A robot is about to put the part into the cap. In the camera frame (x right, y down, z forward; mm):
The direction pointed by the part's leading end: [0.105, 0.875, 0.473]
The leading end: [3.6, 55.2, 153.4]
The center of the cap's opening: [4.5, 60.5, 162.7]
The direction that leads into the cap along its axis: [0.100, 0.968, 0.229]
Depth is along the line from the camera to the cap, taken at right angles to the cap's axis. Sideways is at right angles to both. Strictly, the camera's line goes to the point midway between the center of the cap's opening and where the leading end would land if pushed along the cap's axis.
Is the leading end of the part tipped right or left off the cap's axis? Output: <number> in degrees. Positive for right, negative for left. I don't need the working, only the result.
1

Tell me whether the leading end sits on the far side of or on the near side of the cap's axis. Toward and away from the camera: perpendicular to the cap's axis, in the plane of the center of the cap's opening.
Near side

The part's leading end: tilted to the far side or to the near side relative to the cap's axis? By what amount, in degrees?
15° to the far side
